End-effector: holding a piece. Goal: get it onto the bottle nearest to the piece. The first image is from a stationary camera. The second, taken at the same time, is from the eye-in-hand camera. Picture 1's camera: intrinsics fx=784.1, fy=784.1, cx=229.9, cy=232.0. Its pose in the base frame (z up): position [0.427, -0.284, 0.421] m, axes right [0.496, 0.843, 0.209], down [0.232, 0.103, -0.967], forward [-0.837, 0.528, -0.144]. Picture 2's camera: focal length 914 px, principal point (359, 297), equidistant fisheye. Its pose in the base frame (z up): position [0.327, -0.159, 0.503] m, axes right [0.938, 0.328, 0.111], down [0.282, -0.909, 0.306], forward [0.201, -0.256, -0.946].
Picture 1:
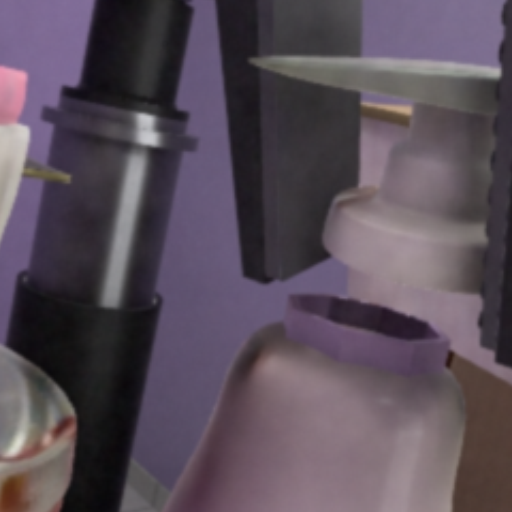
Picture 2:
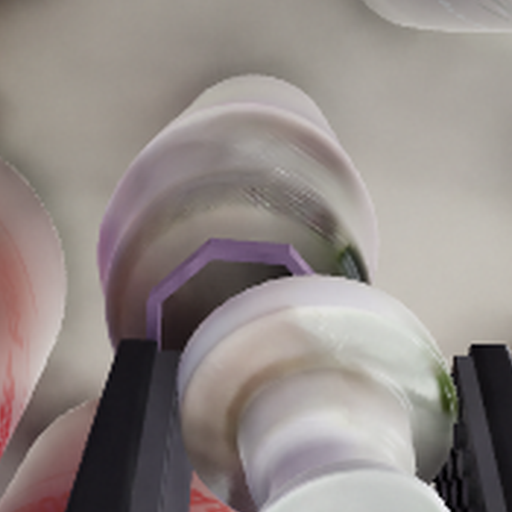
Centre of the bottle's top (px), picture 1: (367, 315)
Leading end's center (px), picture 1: (425, 258)
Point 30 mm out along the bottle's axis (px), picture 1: (413, 128)
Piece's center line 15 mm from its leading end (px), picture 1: (442, 159)
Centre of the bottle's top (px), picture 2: (241, 344)
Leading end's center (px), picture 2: (310, 391)
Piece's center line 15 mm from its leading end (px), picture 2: (320, 475)
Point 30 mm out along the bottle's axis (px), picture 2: (239, 456)
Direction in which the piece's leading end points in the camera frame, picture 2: [-0.11, -0.48, 0.87]
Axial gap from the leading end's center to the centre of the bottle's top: 12 mm
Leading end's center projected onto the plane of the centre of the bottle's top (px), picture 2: (304, 355)
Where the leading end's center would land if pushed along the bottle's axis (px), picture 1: (406, 332)
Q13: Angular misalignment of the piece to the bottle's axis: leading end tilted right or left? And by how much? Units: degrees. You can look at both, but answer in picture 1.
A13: 5° right
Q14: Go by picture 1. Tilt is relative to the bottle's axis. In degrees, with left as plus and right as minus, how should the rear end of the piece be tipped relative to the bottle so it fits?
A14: -5°
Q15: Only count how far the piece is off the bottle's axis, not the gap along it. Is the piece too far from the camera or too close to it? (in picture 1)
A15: Too close to the camera, by 5 mm.
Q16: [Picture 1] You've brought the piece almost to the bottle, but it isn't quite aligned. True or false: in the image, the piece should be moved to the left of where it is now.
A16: True
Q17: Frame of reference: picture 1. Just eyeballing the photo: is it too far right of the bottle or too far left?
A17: It's too far right.
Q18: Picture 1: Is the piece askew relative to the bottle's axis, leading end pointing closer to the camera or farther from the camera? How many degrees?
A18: 10° farther
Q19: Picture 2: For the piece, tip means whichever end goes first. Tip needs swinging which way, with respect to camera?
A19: Away from the camera.
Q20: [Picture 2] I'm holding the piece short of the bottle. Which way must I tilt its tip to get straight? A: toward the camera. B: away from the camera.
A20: B
